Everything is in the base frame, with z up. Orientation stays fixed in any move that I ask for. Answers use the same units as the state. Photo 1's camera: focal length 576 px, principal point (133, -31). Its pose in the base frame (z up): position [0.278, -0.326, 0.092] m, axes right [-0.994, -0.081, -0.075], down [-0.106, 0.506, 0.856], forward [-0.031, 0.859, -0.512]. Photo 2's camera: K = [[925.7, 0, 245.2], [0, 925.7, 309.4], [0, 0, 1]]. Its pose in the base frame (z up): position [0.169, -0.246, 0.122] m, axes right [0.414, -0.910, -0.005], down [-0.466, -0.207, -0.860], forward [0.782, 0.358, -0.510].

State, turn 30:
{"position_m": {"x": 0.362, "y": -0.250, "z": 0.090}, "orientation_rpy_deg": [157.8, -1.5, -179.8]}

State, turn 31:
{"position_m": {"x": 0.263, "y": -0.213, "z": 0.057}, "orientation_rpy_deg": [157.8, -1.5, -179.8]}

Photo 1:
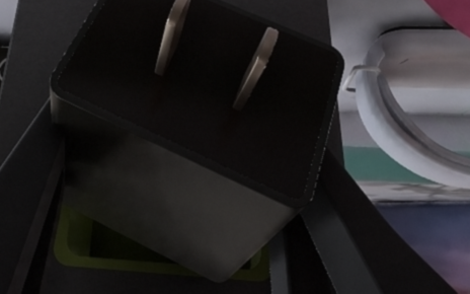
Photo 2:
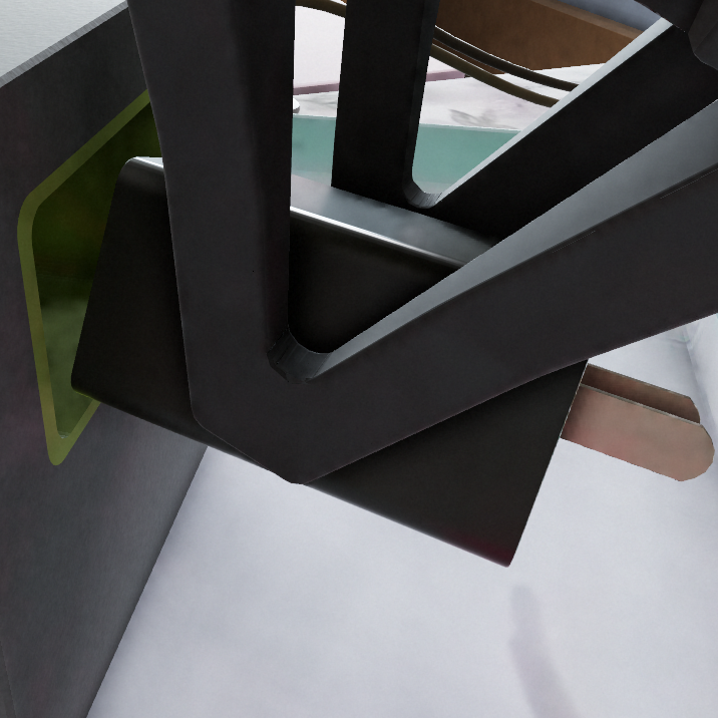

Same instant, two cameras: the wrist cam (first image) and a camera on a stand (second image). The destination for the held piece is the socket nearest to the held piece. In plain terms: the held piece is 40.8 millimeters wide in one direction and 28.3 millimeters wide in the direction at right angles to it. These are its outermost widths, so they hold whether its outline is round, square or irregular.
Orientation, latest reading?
[157.8, -1.5, -179.8]
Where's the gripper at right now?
{"x": 0.263, "y": -0.213, "z": 0.057}
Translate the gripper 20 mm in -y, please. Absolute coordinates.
{"x": 0.263, "y": -0.233, "z": 0.057}
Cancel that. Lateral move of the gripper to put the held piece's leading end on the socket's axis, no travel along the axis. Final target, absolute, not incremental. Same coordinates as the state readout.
{"x": 0.263, "y": -0.213, "z": 0.057}
